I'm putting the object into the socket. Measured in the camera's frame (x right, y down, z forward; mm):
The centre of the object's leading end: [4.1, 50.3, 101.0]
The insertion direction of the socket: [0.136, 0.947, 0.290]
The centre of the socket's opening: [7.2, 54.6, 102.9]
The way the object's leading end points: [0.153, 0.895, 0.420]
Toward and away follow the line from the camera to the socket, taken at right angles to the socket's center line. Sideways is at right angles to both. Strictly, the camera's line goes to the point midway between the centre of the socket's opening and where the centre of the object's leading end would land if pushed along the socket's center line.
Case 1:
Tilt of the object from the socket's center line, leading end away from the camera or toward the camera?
away
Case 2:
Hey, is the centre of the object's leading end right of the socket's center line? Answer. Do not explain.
no
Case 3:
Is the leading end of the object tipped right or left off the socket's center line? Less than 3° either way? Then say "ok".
ok
